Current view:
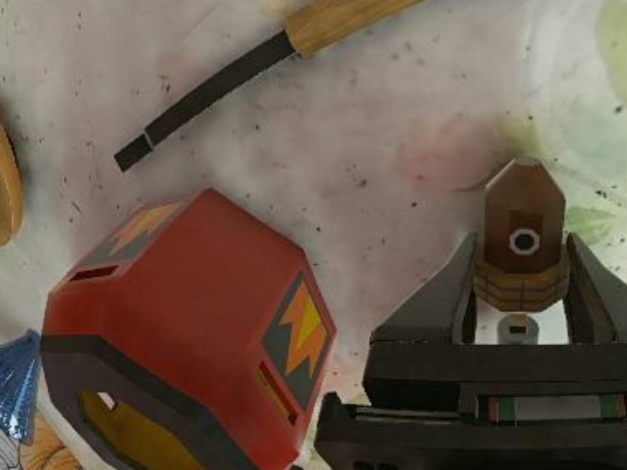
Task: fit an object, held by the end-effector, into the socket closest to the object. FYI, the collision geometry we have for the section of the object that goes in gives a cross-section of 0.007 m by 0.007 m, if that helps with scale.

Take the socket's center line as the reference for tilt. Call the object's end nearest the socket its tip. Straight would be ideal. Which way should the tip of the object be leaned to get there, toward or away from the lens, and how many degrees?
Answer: Away from the lens, 2°

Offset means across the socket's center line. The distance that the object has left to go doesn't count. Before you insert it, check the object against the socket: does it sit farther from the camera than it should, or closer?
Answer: Closer
